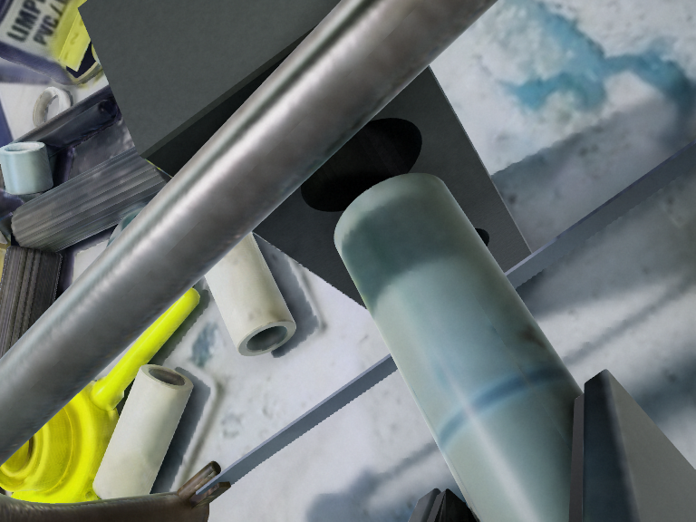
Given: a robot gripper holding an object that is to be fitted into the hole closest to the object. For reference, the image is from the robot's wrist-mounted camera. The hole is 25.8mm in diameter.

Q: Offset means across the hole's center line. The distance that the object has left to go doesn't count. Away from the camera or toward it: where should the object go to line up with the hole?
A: Toward it

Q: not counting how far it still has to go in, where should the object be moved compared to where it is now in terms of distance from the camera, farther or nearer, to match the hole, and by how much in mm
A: nearer, 5 mm

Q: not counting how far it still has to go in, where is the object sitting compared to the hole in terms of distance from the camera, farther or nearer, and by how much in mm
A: farther, 5 mm

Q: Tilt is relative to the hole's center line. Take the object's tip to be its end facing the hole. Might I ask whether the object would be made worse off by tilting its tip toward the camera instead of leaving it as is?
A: No

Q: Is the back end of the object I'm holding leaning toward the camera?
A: Yes.

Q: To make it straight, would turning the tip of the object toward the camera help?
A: Yes
